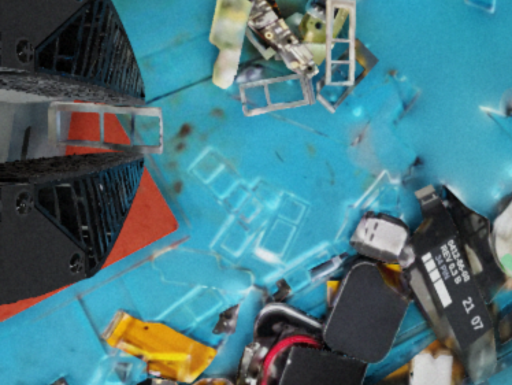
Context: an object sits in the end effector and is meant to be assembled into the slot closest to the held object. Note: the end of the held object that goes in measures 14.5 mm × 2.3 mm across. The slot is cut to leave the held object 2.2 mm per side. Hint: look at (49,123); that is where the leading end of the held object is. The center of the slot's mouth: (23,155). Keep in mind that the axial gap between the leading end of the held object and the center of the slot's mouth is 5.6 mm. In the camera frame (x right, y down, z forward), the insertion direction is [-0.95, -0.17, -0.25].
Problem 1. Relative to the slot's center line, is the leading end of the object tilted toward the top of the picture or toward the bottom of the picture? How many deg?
down, 5°
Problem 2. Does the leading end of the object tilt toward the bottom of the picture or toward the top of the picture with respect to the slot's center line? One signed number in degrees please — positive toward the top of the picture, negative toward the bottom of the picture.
-5
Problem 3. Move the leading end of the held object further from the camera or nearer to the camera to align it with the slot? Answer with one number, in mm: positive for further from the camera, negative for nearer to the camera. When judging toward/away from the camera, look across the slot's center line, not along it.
1
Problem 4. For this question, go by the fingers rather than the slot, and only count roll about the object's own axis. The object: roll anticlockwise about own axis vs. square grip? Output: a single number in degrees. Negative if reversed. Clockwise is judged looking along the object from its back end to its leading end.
4
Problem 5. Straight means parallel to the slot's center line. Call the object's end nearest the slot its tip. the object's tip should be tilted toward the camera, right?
yes
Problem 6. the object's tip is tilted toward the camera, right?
no
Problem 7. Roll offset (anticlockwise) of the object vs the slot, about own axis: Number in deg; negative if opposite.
2
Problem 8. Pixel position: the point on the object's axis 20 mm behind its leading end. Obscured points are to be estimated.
(111,127)
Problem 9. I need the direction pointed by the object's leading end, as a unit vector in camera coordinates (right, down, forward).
[-1.00, -0.07, 0.07]
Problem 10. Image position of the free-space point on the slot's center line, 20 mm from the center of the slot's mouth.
(91,166)
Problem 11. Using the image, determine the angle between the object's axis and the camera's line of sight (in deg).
61°
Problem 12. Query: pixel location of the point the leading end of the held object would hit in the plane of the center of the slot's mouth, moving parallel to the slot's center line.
(29,120)
